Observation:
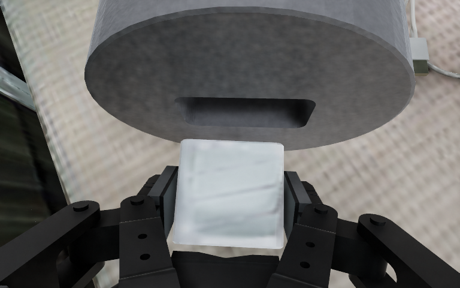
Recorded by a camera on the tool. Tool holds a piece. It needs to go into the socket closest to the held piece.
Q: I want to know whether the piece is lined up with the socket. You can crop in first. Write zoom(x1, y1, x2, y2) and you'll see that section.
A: zoom(140, 40, 370, 270)
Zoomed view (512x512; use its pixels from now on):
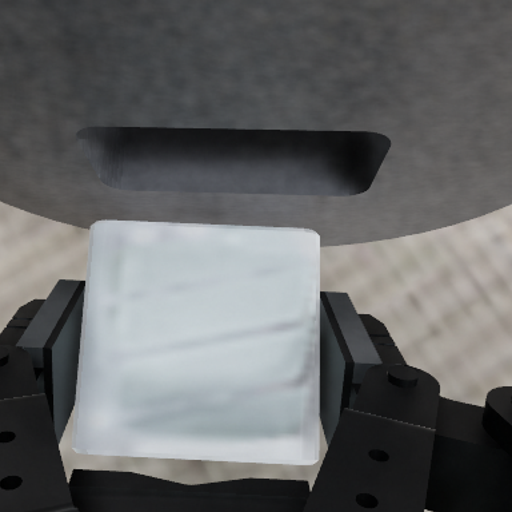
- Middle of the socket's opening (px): (231, 164)
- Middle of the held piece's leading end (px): (205, 236)
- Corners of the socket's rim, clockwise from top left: (68, 125), (397, 132), (365, 196), (106, 189)
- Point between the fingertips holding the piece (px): (200, 330)
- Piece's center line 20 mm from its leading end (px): (201, 319)
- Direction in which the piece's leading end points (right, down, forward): [0.05, -0.97, 0.23]
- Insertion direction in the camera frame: [0.05, -0.96, 0.28]
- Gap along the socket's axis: 6.0 mm
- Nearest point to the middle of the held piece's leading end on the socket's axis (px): (230, 193)
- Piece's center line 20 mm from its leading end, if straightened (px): (200, 319)
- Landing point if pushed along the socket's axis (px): (206, 212)
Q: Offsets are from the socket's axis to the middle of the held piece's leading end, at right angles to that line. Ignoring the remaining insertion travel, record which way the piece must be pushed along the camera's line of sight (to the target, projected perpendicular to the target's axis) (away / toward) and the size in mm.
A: Toward, 30.8 mm
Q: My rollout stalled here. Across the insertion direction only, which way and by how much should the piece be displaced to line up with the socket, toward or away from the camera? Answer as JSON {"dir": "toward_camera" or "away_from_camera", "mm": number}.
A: {"dir": "toward_camera", "mm": 30.8}
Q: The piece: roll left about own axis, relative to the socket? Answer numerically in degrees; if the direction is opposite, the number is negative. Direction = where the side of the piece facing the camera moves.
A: -4
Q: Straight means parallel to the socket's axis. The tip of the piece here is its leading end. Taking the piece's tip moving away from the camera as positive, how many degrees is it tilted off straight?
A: -3°
